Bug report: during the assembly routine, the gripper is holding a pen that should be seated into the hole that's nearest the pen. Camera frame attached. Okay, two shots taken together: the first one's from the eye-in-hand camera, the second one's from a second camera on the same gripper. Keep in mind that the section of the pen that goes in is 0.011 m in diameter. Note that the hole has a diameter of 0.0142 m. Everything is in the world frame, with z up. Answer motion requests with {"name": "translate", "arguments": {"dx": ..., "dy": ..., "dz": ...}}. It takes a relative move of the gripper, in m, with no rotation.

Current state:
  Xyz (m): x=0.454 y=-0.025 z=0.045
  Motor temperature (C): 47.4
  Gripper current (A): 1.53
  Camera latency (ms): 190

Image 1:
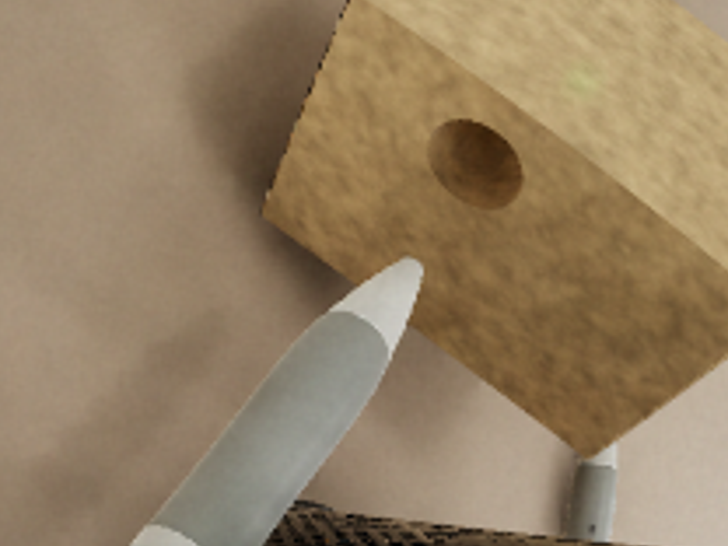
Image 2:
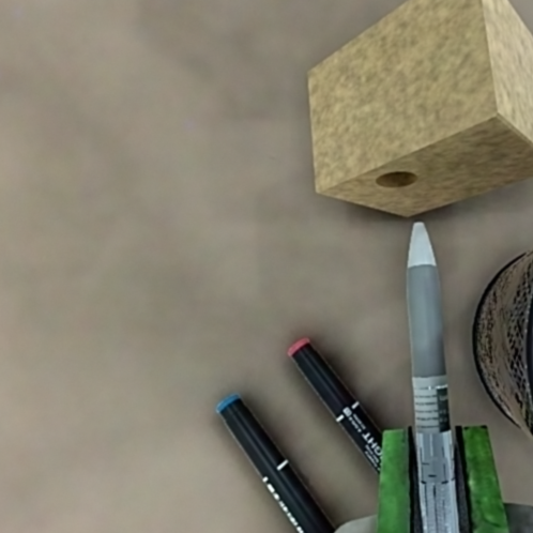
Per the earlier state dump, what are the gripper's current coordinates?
x=0.454 y=-0.025 z=0.045
